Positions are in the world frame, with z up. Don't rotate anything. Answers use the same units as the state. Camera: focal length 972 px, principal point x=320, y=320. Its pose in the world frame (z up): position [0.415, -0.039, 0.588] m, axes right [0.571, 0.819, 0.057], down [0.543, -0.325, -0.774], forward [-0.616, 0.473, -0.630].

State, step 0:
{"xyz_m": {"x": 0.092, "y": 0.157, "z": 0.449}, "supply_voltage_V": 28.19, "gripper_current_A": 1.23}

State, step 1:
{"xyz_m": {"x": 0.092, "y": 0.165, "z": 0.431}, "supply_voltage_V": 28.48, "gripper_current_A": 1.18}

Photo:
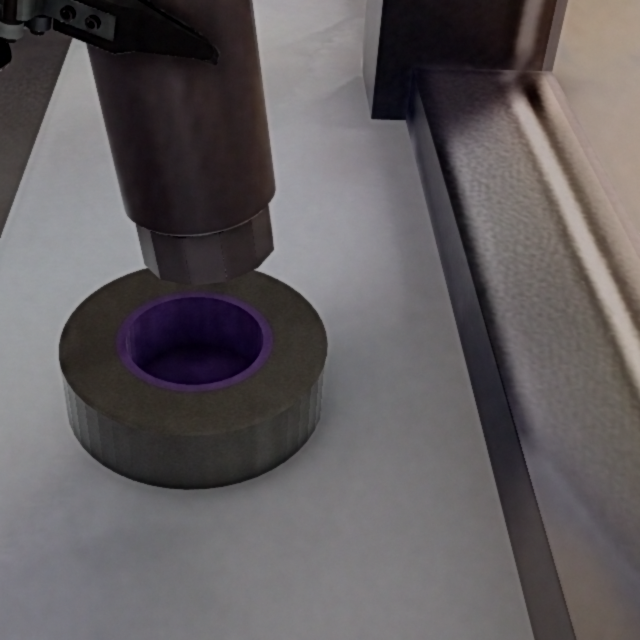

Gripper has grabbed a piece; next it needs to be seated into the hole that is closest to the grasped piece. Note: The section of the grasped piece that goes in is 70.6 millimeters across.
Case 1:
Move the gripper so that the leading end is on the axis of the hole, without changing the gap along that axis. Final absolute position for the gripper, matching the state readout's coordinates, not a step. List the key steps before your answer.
Now at {"x": 0.092, "y": 0.165, "z": 0.431}
Move by {"x": -0.015, "y": -0.001, "z": 0.000}
x: 0.092 - 0.015 = 0.077
y: 0.165 - 0.001 = 0.164
z: 0.431 + 0.000 = 0.431
So: {"x": 0.077, "y": 0.164, "z": 0.431}
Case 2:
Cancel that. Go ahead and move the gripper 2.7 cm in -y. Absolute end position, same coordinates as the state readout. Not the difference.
{"x": 0.092, "y": 0.138, "z": 0.431}
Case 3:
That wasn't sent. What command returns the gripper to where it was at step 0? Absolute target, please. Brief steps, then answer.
Now at {"x": 0.092, "y": 0.165, "z": 0.431}
Move by {"x": 0.000, "y": -0.008, "z": 0.018}
x: 0.092 + 0.000 = 0.092
y: 0.165 - 0.008 = 0.157
z: 0.431 + 0.018 = 0.449
So: {"x": 0.092, "y": 0.157, "z": 0.449}
